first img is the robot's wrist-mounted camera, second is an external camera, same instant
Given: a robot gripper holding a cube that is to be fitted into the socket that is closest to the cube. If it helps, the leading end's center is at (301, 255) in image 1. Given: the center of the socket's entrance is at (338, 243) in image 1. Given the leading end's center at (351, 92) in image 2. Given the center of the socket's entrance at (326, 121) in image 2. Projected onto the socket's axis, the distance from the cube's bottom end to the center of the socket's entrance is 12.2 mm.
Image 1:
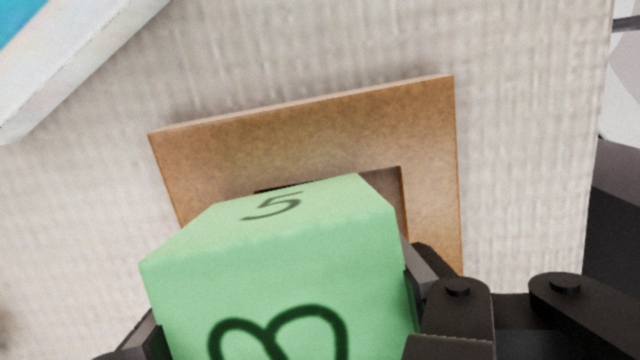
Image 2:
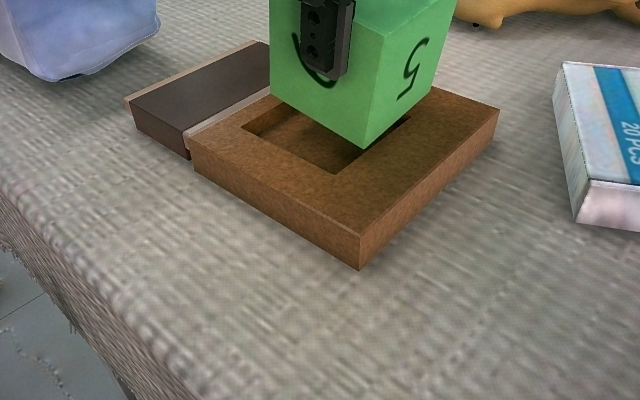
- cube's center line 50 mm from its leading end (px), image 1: (297, 317)
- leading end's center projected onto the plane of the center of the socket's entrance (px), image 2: (350, 111)
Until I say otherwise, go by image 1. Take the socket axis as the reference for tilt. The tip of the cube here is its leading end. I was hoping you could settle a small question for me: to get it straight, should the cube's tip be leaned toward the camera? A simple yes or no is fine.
Yes
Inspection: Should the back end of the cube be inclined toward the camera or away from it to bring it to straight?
The back end should be inclined 10° away from the camera.
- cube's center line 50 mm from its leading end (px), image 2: (363, 11)
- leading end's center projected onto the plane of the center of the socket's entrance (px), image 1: (302, 242)
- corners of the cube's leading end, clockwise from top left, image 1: (212, 203), (356, 171), (383, 304), (248, 333)
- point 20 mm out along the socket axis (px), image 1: (340, 266)
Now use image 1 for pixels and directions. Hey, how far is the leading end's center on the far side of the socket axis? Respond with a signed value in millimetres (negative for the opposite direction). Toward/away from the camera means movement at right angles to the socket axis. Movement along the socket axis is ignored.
-0.7
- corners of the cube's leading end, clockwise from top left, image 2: (269, 93), (341, 45), (430, 92), (363, 150)
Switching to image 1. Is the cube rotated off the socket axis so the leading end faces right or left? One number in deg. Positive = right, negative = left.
-2
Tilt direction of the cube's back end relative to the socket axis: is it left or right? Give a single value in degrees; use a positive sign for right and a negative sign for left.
2
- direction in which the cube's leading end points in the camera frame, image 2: [-0.07, 0.63, 0.77]
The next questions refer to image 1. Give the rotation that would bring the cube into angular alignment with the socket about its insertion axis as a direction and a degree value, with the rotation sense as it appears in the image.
clockwise 2 deg
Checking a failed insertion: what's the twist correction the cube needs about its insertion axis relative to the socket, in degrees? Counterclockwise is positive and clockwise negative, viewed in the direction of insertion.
-2°
